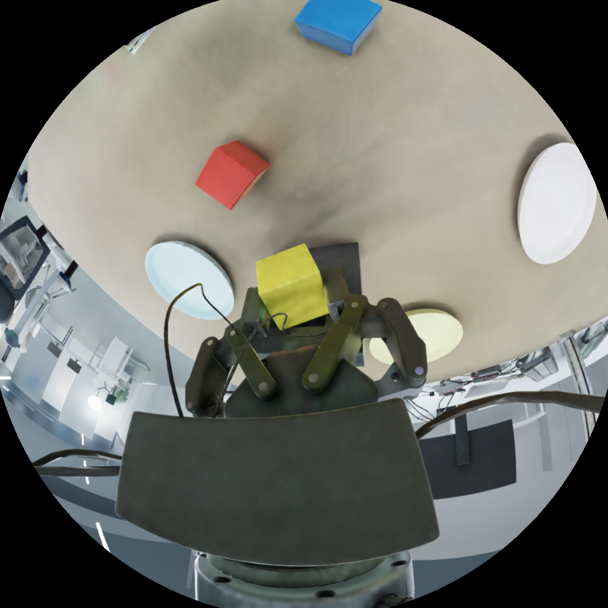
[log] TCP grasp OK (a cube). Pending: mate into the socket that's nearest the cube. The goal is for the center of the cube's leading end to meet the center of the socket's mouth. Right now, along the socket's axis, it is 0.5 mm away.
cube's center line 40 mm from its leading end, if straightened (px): (286, 274)

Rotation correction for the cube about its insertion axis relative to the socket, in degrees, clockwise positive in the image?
+22

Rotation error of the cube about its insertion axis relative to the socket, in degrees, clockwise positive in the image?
-22
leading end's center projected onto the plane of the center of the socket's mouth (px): (300, 305)

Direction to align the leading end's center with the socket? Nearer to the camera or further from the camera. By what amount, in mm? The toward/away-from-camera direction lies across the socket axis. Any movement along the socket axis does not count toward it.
nearer, 0.4 mm
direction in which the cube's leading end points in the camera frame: [0.27, 0.67, 0.70]

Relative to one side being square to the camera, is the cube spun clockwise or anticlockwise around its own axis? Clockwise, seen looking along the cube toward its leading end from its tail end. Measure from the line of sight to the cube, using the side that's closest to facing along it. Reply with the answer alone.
clockwise
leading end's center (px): (300, 304)

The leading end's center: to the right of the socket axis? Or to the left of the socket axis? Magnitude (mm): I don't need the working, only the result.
left, 0.4 mm

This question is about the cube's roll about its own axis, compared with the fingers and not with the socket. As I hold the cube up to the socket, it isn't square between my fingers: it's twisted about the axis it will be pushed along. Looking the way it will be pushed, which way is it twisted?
Counterclockwise

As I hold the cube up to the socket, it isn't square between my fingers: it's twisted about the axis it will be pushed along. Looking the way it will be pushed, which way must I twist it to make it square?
Clockwise
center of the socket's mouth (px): (300, 305)
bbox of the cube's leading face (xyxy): [273, 281, 331, 331]
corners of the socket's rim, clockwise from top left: (281, 288), (329, 284), (324, 325), (269, 328)
